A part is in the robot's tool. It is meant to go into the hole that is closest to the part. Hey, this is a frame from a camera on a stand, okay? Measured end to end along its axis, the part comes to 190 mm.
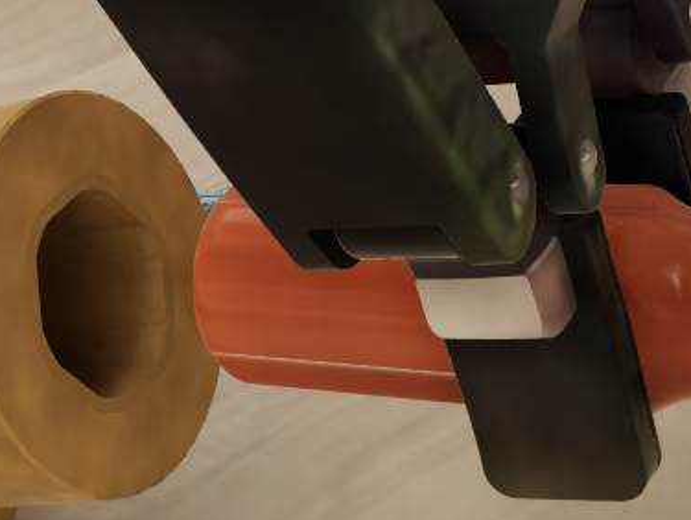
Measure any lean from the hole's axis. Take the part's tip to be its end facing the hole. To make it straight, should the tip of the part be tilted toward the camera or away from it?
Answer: The tip should be tilted 6° away from the camera.

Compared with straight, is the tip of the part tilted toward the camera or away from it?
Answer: The tip is tilted 6° toward the camera.

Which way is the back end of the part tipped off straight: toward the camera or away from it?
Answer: The back end is tipped away from the camera.

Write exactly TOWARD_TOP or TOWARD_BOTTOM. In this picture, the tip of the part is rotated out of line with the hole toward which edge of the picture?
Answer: TOWARD_TOP
